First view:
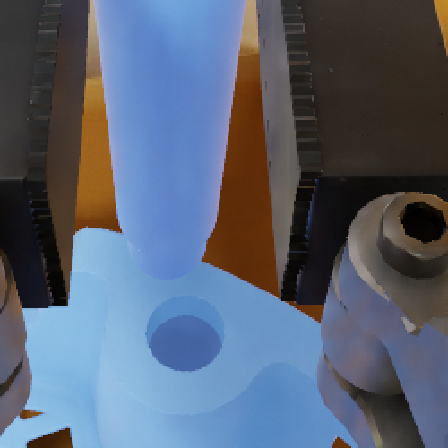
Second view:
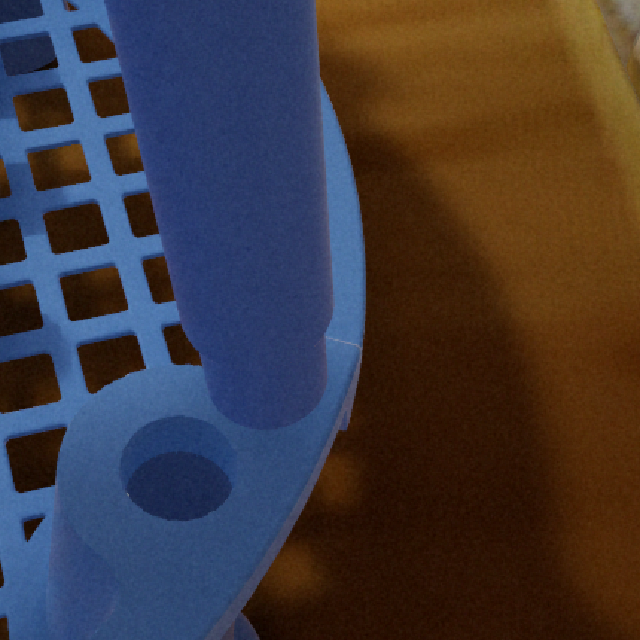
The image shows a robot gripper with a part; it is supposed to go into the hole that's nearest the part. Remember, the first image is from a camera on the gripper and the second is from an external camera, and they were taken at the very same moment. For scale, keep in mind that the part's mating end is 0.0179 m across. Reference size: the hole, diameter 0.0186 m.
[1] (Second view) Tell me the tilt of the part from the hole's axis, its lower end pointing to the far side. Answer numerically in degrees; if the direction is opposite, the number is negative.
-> 1

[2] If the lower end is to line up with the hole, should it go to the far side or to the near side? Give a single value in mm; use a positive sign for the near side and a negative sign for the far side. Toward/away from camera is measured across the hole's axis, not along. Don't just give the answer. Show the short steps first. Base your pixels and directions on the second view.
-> The second view: lower end at (267, 379), hole at (179, 467)
The first view: lower end at (167, 242), hole at (185, 332)
Let g be the gap along the axis, d the offset away from the second view's camera, and s the offset to the right in the second view
s ≈ 12.8 mm
In the second view it looks 12.9 mm out along the axis: 0.47 g + 0.88 d - 0.06 s = 12.9
In the first view it looks -4.0 mm across the axis (right is positive): -1.0 d = -4.0
Solving: g = 21.6 mm, d = 4.0 mm
So: 4.0

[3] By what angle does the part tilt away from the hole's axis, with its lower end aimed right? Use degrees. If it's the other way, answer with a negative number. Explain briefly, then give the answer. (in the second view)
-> Lower end at (267, 379)
50 mm back along its center line: (235, 163)
If it were straight, that would be at (291, 157)
The difference has a component of 55.5 px left
At about 8.51 px/mm, that's 55.5 / 8.51 = 6.5 mm
Its upper end leans asin(6.5 / 50) = 7° that way, so its lower end points right
So: 7
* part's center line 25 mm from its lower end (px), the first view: (167, 201)
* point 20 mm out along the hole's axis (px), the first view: (185, 297)
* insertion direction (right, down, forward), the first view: [-0.01, 0.62, 0.79]
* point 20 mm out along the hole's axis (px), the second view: (179, 403)
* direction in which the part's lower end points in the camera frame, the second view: [0.11, 0.55, 0.83]
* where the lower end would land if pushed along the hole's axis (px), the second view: (260, 449)
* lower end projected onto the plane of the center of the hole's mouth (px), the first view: (168, 282)

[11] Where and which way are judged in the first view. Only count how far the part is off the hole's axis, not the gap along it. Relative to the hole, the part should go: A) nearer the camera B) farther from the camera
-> A

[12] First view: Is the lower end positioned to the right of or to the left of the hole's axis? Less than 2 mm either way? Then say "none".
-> left

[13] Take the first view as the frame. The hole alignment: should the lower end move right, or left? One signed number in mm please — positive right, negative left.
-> 3.8
